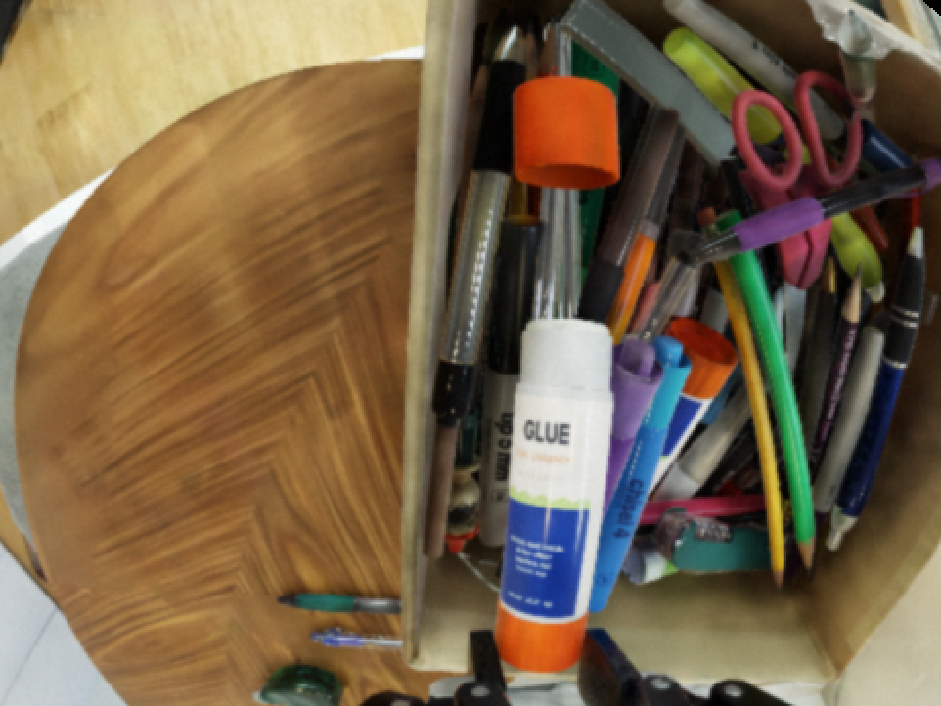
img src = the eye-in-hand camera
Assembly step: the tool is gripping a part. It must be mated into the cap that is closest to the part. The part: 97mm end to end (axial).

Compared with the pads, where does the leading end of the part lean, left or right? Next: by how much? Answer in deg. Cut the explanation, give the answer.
right, 1°
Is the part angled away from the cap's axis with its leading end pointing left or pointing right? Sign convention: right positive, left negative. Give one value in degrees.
0
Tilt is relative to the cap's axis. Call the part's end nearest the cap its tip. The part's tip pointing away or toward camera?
away
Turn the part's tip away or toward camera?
toward
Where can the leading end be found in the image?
(567, 323)
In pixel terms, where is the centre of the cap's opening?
(566, 177)
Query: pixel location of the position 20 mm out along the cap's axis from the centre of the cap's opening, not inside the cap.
(568, 247)
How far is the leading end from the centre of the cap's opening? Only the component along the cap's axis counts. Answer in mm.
41 mm
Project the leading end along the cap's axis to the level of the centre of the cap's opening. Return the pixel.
(566, 177)
